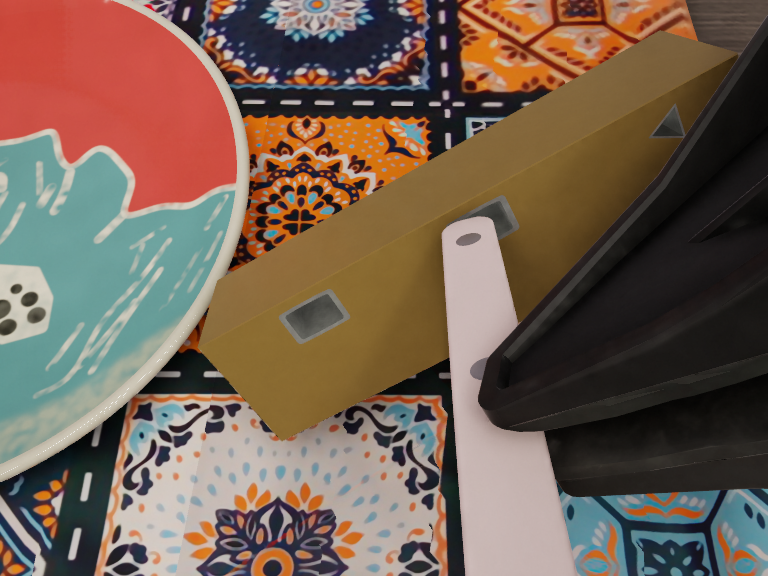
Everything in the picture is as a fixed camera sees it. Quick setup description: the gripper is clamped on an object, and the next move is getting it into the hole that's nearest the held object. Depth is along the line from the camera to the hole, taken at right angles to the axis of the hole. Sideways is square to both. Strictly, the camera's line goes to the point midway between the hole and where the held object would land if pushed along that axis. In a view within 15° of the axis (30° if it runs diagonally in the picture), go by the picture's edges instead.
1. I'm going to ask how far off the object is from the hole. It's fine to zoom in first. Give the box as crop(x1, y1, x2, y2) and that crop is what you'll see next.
crop(400, 160, 560, 320)
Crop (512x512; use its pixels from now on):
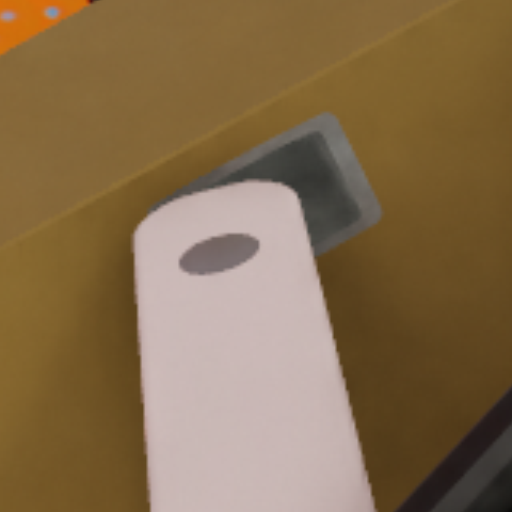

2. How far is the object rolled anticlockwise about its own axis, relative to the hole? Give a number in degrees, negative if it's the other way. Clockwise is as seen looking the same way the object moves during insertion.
-12

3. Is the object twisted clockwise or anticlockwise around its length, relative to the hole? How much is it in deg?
clockwise, 12 deg

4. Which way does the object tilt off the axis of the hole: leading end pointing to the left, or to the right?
right

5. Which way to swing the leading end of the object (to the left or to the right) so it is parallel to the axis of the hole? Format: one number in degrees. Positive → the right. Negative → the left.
-7
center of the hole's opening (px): [265, 214]
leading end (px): [221, 232]
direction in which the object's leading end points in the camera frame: [0.05, -0.50, 0.87]
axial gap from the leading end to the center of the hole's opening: 1.8 mm
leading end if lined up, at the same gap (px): [270, 224]
